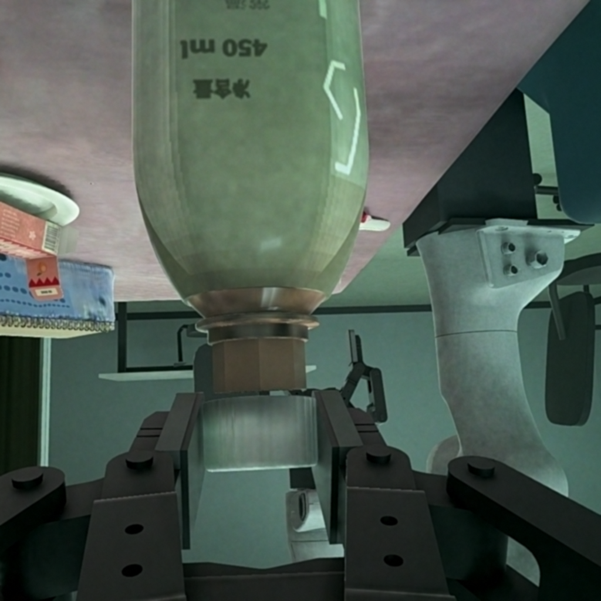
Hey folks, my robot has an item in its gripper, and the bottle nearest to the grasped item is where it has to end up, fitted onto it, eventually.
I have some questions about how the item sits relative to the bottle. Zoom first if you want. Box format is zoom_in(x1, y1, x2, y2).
zoom_in(210, 320, 390, 500)
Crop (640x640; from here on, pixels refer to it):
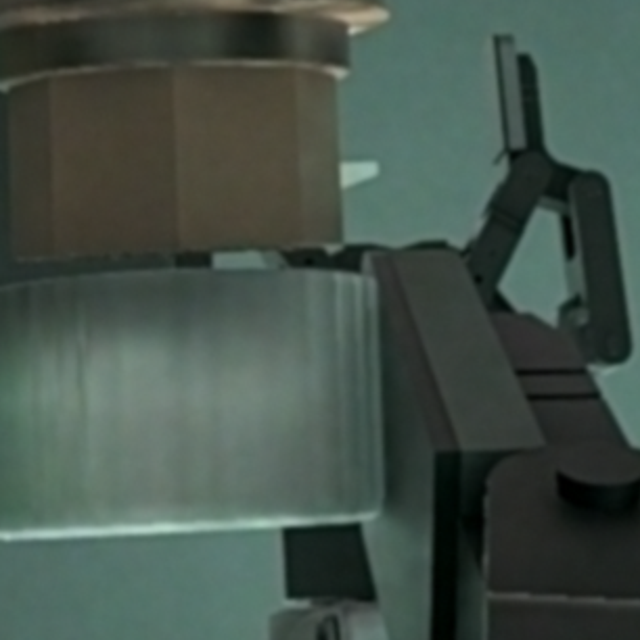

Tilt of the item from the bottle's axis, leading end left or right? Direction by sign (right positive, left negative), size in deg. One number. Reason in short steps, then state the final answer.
Leading end at [178, 291]
10 mm back along its center line: [182, 434]
If it were straight, that would be at [182, 434]
The difference has a component of 0.5 px left
At about 14.3 px/mm, that's 0.5 / 14.3 = 0.0 mm
Its rear end leans asin(0.0 / 10) = 0° that way
=> 0

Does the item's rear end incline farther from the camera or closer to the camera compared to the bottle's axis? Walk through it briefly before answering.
Leading end at [178, 291]
10 mm back along its center line: [182, 434]
If it were straight, that would be at [182, 434]
The difference has a component of 1.1 px closer to the camera
At about 1.01 px/mm, that's 1.1 / 1.01 = 1.1 mm
Its rear end leans asin(1.1 / 10) = 6° that way, so its leading end points farther from the camera
=> Closer
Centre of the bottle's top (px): [179, 253]
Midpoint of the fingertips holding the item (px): [173, 414]
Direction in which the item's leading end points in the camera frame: [-0.05, -0.96, 0.26]
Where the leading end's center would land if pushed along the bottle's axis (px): [176, 253]
